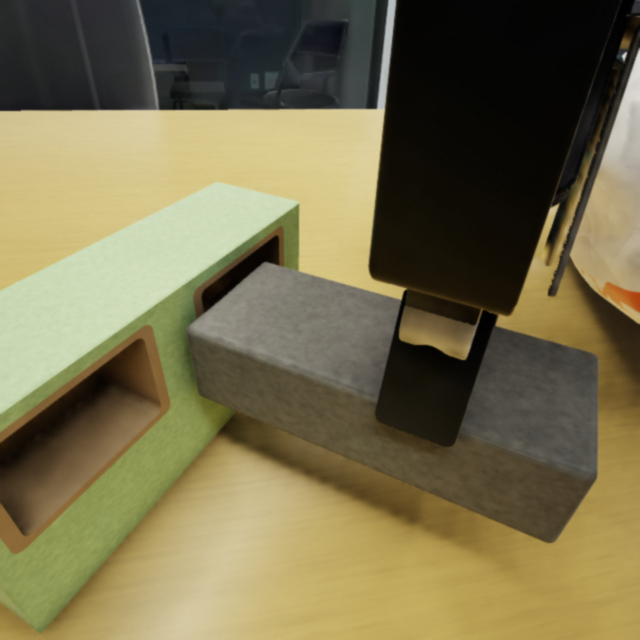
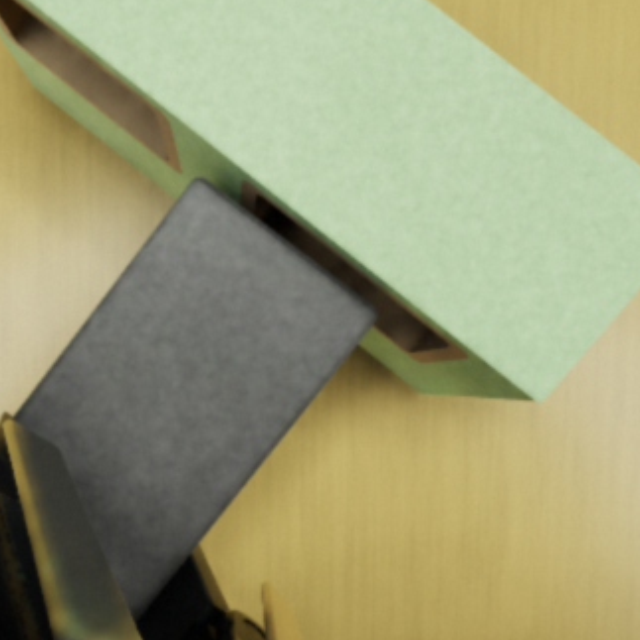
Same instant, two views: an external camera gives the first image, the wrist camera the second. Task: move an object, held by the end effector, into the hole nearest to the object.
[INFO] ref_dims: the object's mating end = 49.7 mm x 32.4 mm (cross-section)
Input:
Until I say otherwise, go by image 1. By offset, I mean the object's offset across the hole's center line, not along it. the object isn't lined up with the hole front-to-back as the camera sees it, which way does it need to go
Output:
back, away from the camera

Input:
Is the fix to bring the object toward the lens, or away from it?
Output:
Away from the lens, 7 mm.

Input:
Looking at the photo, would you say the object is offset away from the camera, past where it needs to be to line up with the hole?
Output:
No

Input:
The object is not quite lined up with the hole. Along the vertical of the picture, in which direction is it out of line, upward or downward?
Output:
Downward
